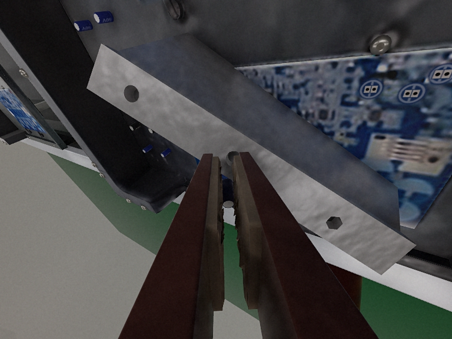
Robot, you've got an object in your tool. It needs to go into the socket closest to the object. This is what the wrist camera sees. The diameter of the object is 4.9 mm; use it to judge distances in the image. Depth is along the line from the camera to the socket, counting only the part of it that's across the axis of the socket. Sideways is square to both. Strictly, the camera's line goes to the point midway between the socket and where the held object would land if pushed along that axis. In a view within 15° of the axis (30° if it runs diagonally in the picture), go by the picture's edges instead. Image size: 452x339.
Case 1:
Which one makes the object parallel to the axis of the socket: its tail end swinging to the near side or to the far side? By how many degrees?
Near side, 21°
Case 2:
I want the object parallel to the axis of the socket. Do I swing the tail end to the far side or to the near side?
Near side
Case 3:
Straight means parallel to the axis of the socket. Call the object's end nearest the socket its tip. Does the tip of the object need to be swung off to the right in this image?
Yes.
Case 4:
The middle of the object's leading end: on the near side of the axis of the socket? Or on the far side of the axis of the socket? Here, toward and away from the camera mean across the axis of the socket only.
Far side
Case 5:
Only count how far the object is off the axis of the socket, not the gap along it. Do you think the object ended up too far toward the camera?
No
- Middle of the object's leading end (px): (227, 182)
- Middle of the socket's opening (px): (233, 159)
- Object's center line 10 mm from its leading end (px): (228, 202)
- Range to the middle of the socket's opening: 7.8 cm
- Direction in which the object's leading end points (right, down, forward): [-0.04, -0.65, 0.75]
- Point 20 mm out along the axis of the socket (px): (227, 172)
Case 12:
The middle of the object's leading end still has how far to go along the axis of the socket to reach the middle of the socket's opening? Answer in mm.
Unclear when looking along the axis: about 1 to 12 mm. A side view would help.
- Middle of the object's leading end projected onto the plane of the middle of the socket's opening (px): (229, 177)
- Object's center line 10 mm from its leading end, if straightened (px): (223, 191)
